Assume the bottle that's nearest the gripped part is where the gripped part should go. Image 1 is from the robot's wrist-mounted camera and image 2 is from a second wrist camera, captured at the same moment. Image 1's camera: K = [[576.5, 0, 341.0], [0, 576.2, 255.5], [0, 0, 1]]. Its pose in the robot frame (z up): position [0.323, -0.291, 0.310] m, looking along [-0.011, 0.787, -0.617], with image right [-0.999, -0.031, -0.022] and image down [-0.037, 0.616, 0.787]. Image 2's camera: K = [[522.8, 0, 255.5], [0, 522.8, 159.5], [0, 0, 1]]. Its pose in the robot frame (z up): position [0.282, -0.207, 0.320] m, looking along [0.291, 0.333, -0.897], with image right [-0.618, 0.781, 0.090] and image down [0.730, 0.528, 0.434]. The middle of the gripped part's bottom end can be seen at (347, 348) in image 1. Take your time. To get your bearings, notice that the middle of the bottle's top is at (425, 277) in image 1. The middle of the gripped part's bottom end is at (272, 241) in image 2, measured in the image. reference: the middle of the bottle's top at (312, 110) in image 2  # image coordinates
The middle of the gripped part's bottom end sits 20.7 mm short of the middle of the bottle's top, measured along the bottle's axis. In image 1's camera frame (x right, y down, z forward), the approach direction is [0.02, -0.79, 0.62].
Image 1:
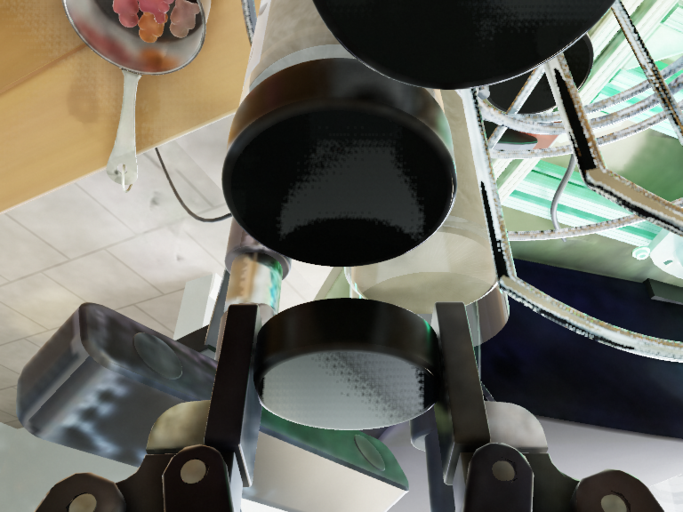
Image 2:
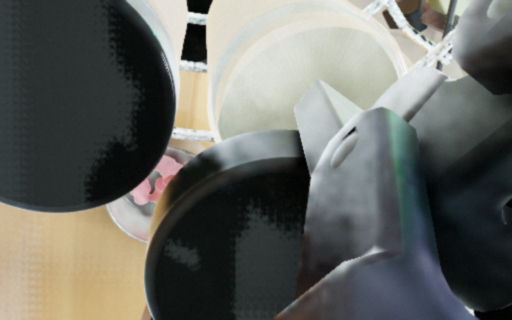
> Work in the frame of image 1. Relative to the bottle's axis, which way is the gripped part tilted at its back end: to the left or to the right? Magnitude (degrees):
1° right

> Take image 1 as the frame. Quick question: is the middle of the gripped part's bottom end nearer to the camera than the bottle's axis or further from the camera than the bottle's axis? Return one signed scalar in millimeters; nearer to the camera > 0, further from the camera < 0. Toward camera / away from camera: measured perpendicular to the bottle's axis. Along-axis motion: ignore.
-0.5

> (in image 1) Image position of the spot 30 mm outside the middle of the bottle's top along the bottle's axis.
(434, 380)

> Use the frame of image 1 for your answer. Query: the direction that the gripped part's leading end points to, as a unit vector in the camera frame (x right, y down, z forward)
[0.01, -0.78, 0.62]

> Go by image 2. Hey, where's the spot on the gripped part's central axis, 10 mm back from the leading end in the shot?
(279, 274)

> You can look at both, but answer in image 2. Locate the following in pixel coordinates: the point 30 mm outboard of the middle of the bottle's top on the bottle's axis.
(348, 177)

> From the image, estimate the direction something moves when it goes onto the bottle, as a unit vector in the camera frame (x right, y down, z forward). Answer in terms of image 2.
[-0.09, -0.43, 0.90]

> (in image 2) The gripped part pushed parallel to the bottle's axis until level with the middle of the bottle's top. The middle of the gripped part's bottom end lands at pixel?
(261, 187)

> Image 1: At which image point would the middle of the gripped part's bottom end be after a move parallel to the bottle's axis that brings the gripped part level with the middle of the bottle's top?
(348, 280)

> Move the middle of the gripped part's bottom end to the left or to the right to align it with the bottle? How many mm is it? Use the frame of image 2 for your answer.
15.6 mm right

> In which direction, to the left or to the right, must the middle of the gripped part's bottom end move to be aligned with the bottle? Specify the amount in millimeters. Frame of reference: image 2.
15.6 mm right
